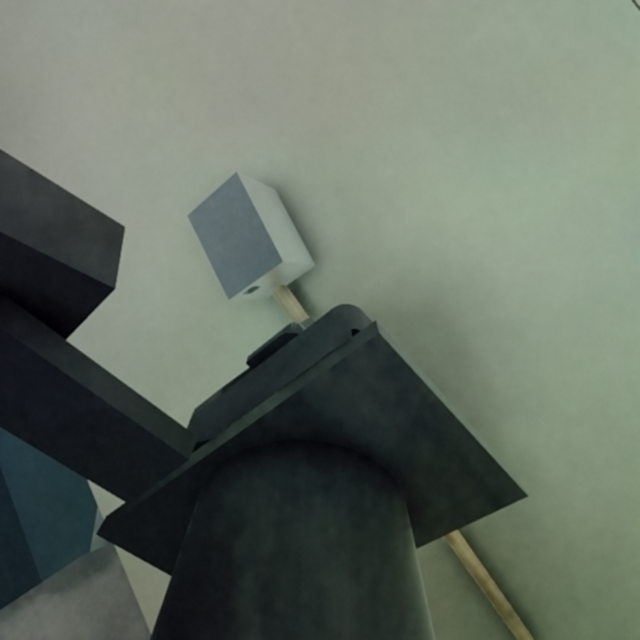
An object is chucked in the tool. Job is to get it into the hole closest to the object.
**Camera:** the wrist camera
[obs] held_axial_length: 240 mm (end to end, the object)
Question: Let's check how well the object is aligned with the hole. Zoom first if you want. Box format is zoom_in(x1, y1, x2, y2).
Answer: zoom_in(230, 250, 330, 350)
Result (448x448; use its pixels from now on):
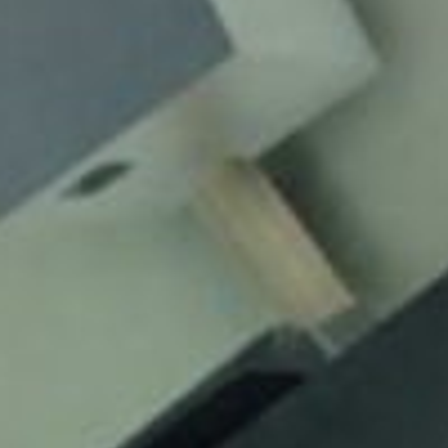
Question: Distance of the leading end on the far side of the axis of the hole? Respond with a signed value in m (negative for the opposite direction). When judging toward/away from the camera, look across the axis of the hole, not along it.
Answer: 0.0113
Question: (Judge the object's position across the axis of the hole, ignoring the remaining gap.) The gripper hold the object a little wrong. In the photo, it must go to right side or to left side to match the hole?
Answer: Left side
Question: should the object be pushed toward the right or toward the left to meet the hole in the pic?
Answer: toward the left
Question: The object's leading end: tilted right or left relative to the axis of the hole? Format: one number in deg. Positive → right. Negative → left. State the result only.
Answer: -8
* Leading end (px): (217, 173)
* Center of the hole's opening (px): (96, 180)
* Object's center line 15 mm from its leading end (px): (289, 275)
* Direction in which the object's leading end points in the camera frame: [-0.57, -0.81, 0.15]
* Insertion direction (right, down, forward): [-0.46, -0.88, 0.13]
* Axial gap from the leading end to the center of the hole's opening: 0.0024 m
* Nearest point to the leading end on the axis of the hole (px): (105, 199)
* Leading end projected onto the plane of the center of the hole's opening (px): (208, 156)
